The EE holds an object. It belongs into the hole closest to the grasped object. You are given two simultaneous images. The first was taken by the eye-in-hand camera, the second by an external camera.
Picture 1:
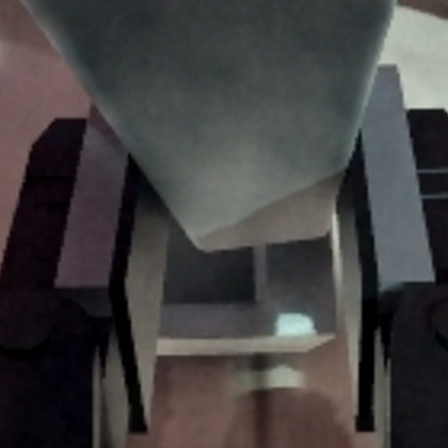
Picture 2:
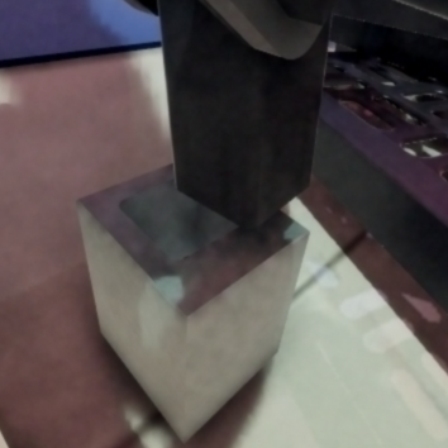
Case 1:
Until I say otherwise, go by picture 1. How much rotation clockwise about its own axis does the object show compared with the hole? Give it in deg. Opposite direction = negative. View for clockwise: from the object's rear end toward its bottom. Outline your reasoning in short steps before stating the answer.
Across its bottom, its midline runs from (186, 185) to (323, 168)
Matched to the hole, that would run from (186, 179) to (324, 174)
So it's rolled about 5° anticlockwise
Final answer: -5

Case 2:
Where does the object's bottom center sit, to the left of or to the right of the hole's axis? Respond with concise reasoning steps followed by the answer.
Bottom at (255, 176), hole at (196, 234)
Gap along the axis ≈ 8.9 mm
Pushed straight in, it lands at (251, 187)
Its miss has a component of 55.6 px to the right
Scale that way ≈ 6.2 px/mm
Offset = 55.6 / 6.2 = 9.0 mm
Final answer: Right

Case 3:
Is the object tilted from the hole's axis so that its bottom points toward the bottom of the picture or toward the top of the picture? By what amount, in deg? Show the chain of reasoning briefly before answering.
Bottom at (255, 176)
50 mm back along its center line: (242, 102)
If it were straight, that would be at (282, 88)
The difference has a component of 13.6 px toward the bottom of the picture
At about 8.63 px/mm, that's 13.6 / 8.63 = 1.6 mm
Its rear end leans asin(1.6 / 50) = 2° that way, so its bottom points toward the top of the picture
Final answer: Up, 2 degrees

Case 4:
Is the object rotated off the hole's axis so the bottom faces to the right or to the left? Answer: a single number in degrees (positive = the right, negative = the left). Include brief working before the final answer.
Bottom at (255, 176)
50 mm back along its center line: (242, 102)
If it were straight, that would be at (282, 88)
The difference has a component of 39.4 px to the left
At about 8.9 px/mm, that's 39.4 / 8.9 = 4.4 mm
Its rear end leans asin(4.4 / 50) = 5° that way, so its bottom points to the right
Final answer: 5

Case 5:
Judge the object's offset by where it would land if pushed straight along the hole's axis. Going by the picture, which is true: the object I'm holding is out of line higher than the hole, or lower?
higher

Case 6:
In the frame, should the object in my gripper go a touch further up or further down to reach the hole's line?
down
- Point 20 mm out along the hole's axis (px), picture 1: (197, 213)
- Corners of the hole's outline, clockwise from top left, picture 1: (125, 167), (263, 164), (267, 302), (127, 305)
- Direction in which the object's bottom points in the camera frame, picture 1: [0.06, 0.14, 0.99]
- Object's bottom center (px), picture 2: (244, 185)
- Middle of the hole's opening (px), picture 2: (188, 209)
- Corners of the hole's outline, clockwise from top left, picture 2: (114, 203), (197, 168), (258, 215), (175, 263)
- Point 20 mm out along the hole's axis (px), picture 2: (190, 131)
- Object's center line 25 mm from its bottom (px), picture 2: (247, 69)
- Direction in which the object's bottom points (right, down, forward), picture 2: [-0.07, 0.84, 0.53]
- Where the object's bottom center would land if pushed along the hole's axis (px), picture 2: (240, 217)

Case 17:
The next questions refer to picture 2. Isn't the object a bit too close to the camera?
Yes

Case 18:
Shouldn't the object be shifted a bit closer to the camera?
No
